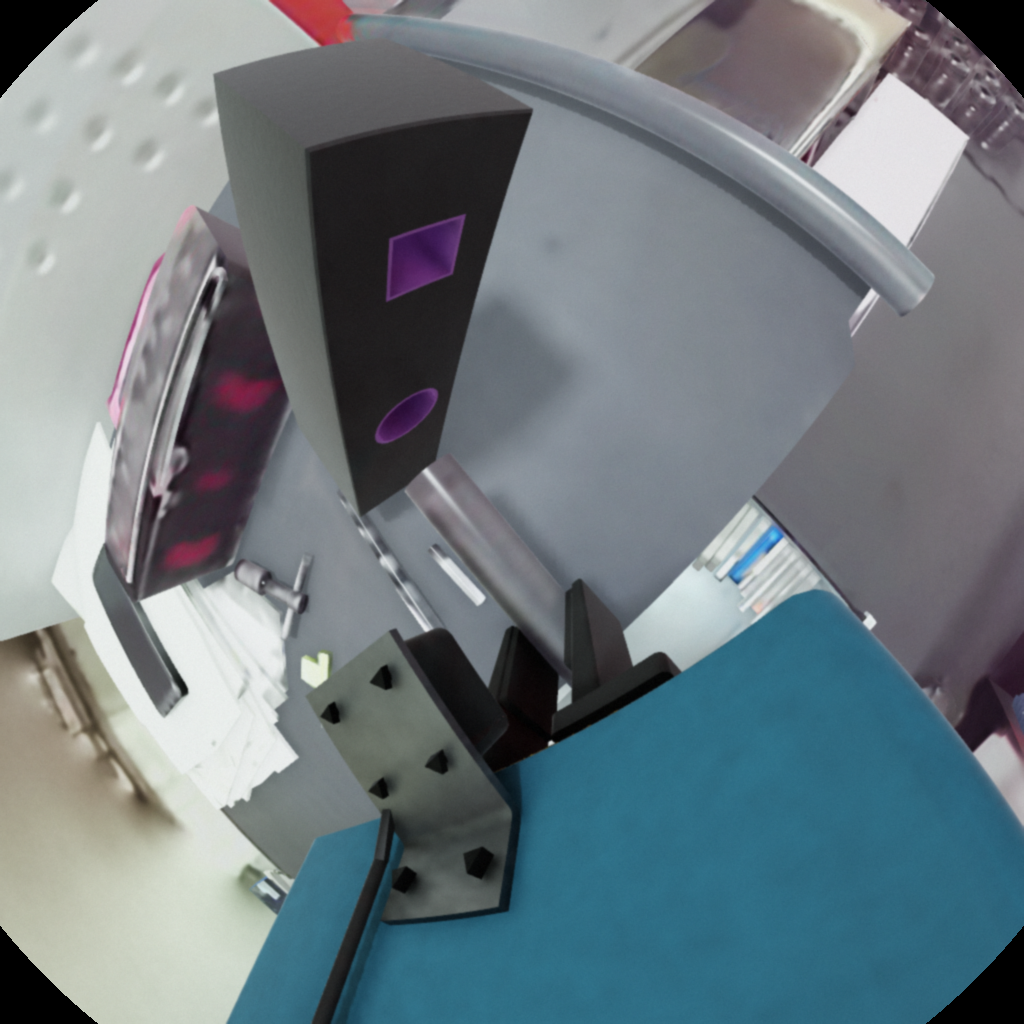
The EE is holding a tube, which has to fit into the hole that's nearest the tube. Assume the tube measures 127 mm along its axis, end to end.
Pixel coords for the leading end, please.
(425, 469)
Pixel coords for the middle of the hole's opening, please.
(407, 416)
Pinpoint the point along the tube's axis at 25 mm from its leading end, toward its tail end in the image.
(471, 526)
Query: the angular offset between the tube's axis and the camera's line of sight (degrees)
80
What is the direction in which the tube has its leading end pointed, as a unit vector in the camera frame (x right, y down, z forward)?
[-0.63, -0.77, -0.02]
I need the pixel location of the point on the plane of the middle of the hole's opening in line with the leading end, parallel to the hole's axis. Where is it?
(391, 425)
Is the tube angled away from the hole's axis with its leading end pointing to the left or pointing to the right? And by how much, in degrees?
1° left
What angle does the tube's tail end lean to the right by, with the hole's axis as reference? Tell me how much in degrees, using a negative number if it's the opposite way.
1
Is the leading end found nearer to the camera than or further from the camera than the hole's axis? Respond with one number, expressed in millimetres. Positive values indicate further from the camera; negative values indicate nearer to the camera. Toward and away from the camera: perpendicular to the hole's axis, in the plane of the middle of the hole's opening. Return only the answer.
-2.4
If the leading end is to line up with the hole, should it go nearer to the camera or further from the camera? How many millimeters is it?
2.4 mm further
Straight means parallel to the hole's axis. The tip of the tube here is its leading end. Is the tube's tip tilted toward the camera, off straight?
Yes.
